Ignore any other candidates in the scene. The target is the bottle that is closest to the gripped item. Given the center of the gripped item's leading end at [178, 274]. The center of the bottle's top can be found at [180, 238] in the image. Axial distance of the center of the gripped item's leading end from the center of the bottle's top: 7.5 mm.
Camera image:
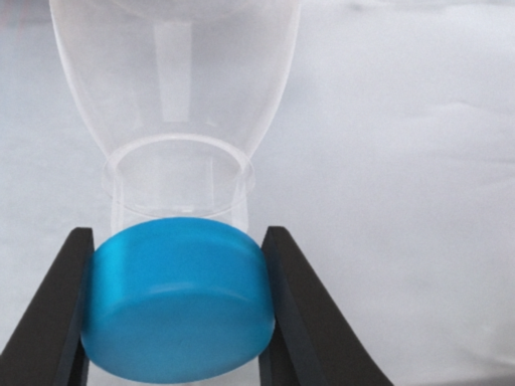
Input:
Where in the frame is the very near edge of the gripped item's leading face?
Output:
[177, 215]

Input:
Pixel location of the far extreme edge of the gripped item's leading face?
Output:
[179, 321]

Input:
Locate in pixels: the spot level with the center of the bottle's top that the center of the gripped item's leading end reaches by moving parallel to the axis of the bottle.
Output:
[178, 238]

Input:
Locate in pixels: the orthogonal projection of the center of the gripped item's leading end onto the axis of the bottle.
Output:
[180, 274]

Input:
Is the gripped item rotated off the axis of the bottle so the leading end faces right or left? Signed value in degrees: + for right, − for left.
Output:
-2

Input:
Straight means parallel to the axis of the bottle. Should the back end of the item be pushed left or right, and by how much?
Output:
Left, 2°

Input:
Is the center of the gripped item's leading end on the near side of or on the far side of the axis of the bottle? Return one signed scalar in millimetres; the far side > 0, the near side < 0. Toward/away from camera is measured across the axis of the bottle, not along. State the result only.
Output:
0

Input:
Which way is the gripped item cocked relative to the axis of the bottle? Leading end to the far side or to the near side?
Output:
Far side

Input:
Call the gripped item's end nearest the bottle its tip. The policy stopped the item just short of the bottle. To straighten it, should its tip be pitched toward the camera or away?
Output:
Its tip should be pitched toward the camera.
